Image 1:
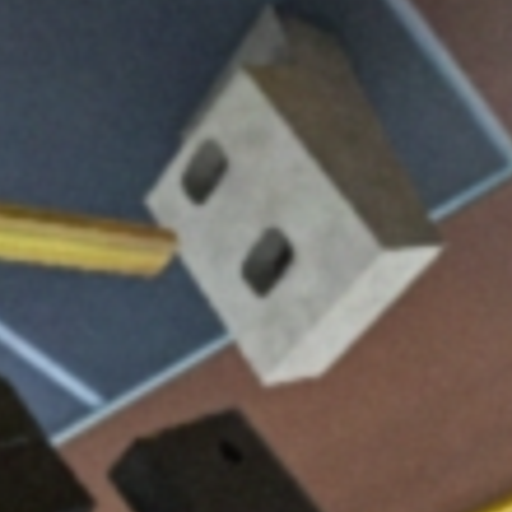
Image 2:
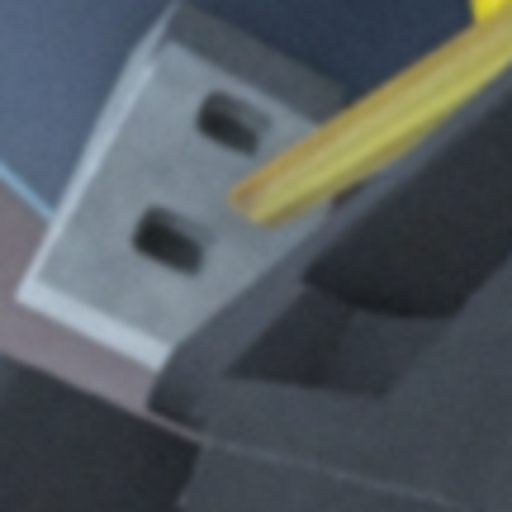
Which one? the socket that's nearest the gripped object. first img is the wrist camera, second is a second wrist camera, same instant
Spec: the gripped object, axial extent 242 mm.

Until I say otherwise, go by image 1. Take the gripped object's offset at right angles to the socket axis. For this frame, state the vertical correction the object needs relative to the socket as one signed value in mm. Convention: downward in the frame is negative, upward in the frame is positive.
-3.6 mm
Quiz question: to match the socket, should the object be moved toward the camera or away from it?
Away from it
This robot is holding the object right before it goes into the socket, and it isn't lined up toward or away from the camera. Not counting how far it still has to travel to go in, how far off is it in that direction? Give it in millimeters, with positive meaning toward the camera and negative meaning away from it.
+3.4 mm
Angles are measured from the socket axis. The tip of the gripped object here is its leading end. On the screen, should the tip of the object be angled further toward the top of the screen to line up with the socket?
Yes
